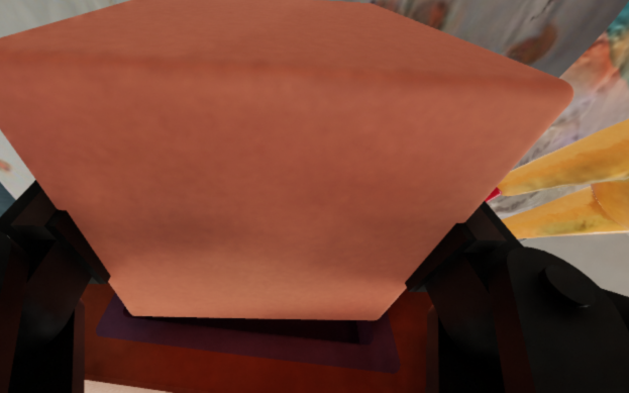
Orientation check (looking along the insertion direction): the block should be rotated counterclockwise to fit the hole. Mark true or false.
False
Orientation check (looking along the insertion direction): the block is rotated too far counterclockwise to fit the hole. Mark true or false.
True
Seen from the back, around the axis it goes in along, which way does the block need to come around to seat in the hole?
Clockwise
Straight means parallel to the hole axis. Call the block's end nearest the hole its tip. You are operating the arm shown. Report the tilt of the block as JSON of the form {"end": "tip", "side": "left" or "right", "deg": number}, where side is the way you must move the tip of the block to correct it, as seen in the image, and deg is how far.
{"end": "tip", "side": "right", "deg": 5.0}
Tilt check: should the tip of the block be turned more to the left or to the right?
right
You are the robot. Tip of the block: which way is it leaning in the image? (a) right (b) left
b
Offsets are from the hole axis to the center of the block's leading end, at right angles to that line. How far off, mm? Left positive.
-0.8 mm
